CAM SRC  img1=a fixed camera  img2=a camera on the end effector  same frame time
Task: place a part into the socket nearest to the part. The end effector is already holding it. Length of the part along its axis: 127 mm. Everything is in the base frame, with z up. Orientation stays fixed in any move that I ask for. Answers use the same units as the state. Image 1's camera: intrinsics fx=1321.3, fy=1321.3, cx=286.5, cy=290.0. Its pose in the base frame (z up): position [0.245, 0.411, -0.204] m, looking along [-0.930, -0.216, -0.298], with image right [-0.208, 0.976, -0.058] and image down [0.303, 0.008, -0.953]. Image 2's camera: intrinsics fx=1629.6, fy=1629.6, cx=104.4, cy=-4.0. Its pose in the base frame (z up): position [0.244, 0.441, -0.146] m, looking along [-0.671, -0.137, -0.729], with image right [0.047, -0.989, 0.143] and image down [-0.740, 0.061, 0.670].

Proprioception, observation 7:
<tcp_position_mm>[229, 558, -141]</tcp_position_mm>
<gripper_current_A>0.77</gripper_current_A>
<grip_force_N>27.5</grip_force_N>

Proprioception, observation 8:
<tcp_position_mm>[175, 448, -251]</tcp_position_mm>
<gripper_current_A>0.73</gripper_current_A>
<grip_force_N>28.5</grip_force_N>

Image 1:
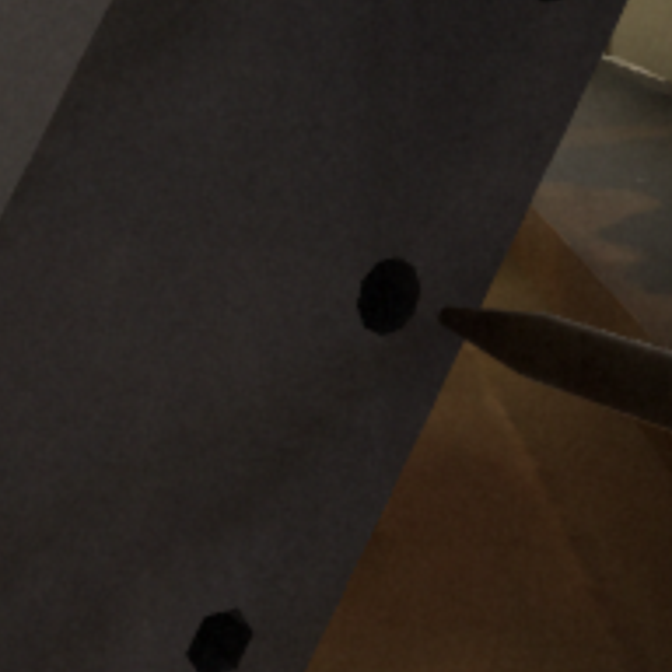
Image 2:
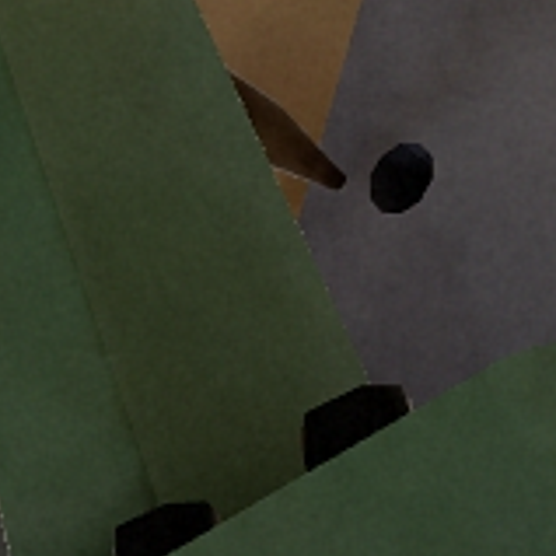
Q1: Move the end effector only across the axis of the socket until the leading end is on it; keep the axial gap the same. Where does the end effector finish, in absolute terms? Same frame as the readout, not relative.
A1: [179, 444, -248]
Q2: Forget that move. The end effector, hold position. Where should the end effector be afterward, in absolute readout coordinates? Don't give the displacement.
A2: [175, 448, -251]
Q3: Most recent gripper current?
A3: 0.73 A
